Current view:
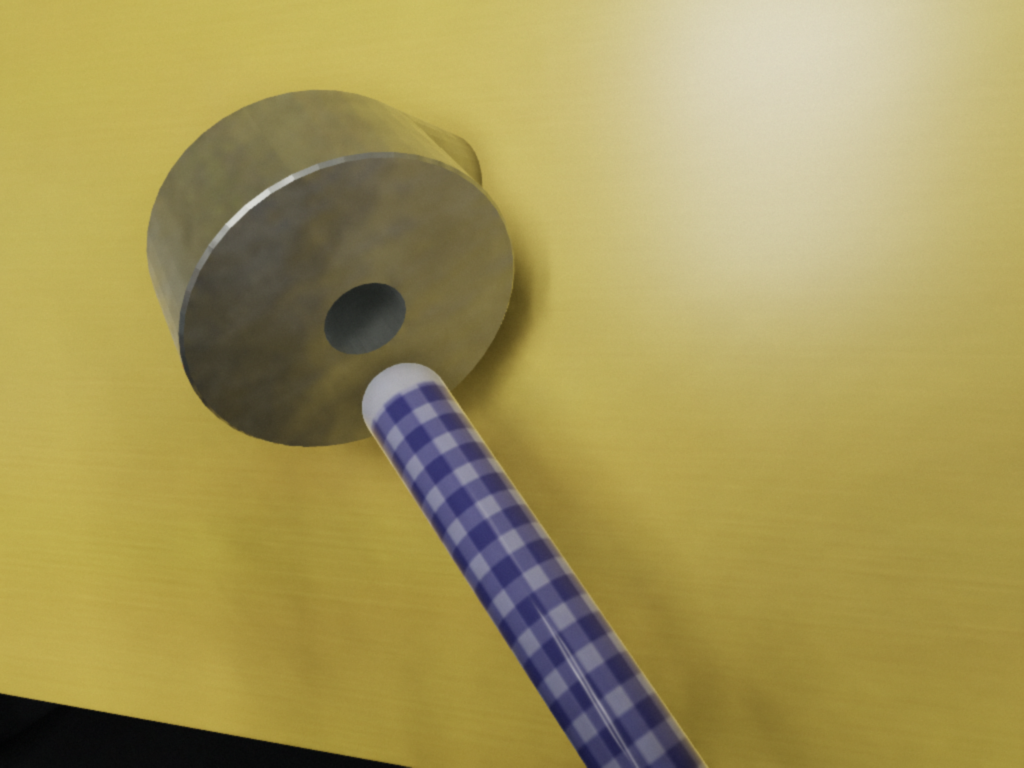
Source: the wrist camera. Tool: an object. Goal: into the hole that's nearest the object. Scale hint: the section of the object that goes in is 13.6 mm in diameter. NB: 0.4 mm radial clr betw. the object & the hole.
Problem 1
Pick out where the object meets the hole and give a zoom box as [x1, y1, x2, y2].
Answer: [260, 250, 670, 660]
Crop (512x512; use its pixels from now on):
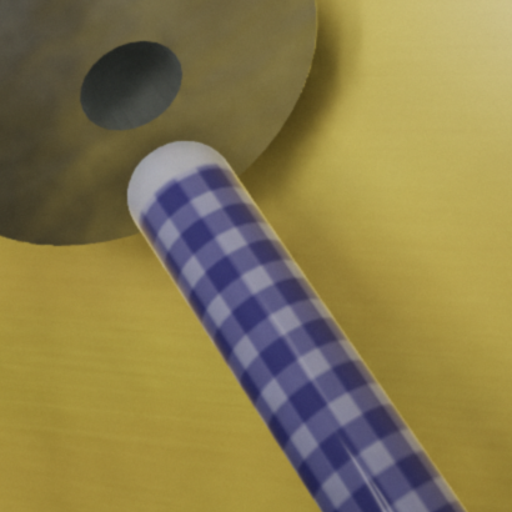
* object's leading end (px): (160, 159)
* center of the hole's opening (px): (132, 87)
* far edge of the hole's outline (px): (153, 119)
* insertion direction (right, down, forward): [-0.50, -0.62, 0.61]
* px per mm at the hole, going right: 7.4
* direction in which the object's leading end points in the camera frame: [-0.53, -0.70, 0.48]
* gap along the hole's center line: 12 mm
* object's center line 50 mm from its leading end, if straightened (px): (368, 481)
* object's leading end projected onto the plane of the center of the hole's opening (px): (124, 104)
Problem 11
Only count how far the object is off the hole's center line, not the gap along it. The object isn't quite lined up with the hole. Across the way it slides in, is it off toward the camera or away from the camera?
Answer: away
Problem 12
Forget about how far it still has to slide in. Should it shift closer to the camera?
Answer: Yes
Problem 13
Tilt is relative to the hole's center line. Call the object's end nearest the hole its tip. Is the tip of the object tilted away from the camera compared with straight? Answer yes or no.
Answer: no
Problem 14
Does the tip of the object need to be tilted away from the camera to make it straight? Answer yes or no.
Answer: yes
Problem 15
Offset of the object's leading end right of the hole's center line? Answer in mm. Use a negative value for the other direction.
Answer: -2
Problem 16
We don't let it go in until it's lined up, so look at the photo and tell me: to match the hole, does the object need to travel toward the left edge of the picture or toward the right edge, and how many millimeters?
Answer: Toward the right edge, 2 mm
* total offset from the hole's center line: 3 mm
